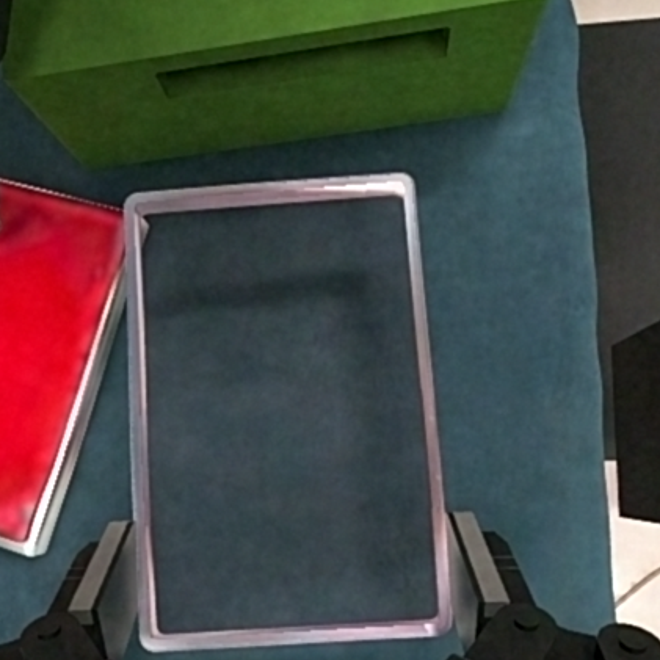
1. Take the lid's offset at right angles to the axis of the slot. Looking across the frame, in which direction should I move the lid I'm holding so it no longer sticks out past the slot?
To the right.
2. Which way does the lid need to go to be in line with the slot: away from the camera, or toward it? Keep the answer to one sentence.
It needs to go toward the camera.
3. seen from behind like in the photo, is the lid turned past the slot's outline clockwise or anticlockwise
clockwise
